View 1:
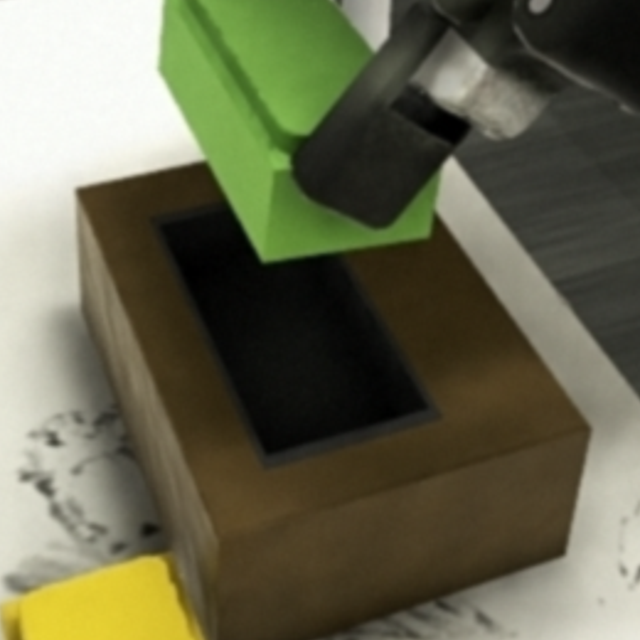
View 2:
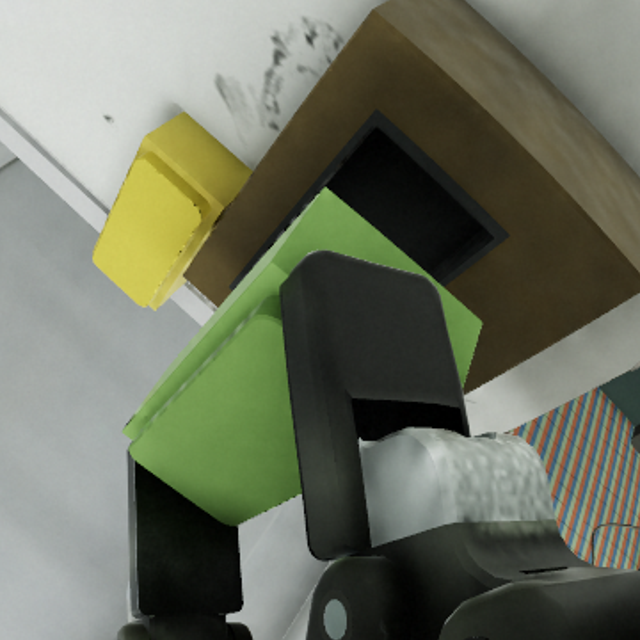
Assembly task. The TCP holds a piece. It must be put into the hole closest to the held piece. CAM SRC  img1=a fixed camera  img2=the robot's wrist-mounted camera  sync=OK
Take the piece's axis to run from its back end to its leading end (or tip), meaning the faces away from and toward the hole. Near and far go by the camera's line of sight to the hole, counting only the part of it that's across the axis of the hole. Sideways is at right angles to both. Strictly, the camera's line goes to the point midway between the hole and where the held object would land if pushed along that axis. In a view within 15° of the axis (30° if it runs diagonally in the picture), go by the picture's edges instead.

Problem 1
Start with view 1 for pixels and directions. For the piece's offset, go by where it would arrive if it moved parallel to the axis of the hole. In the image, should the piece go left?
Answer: No

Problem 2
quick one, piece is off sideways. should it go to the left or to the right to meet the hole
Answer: to the right

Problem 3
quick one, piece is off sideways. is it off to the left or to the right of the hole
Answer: to the left

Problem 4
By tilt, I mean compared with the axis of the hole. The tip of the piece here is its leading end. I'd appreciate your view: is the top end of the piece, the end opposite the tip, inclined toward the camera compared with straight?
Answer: No

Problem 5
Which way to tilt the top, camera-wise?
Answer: Toward the camera.

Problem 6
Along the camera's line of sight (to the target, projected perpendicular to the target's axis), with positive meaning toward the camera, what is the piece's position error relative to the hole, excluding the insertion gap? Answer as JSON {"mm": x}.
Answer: {"mm": -8.4}

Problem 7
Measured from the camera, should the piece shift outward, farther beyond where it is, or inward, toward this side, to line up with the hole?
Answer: Inward

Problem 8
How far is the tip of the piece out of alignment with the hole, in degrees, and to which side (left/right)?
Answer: 4 degrees, left
